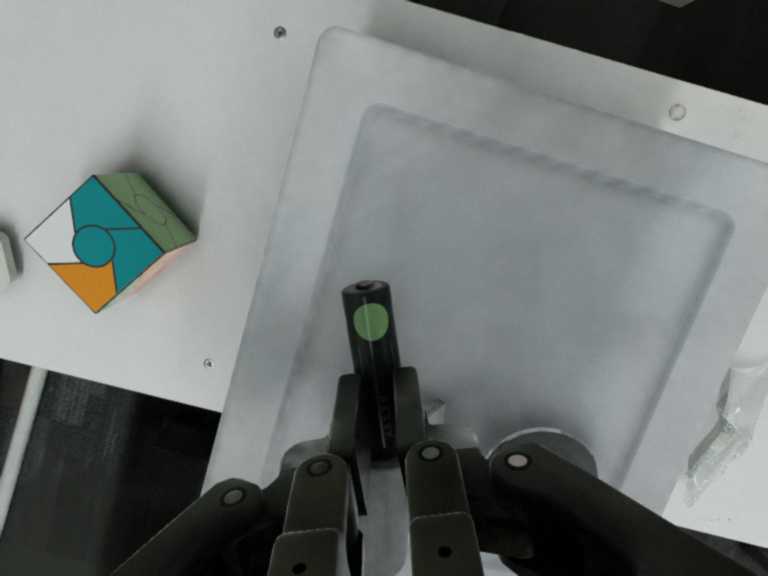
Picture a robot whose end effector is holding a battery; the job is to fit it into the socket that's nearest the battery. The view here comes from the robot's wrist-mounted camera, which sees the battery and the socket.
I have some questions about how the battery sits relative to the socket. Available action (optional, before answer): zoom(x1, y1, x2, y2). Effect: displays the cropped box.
zoom(270, 210, 530, 470)
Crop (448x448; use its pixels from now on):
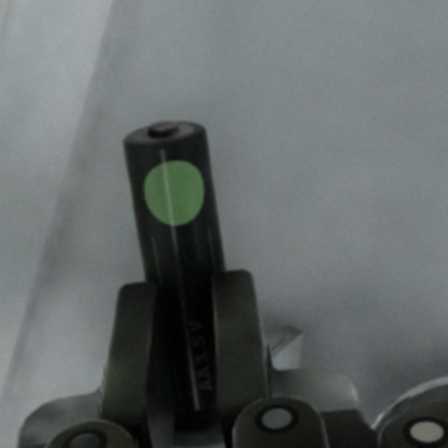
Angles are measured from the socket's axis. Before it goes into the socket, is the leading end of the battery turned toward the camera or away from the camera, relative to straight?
away
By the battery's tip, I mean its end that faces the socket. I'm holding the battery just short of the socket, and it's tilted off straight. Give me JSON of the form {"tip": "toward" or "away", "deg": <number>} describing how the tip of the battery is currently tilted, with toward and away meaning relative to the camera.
{"tip": "away", "deg": 4}
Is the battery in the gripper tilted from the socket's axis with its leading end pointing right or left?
right
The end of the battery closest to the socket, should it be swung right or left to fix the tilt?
It should be swung left.
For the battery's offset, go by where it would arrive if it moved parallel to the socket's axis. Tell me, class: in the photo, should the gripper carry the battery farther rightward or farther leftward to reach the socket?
It should carry it farther leftward.
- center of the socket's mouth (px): x=182, y=409
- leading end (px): x=203, y=393
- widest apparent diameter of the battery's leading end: 79 px
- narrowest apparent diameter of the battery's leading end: 42 px
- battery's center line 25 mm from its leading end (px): x=184, y=266
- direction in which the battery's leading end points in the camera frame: [0.14, 0.95, 0.27]
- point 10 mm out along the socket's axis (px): x=187, y=358
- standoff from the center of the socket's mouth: 3.3 mm
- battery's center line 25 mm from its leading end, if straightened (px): x=216, y=262
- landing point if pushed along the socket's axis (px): x=202, y=410
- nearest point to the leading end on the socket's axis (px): x=184, y=392
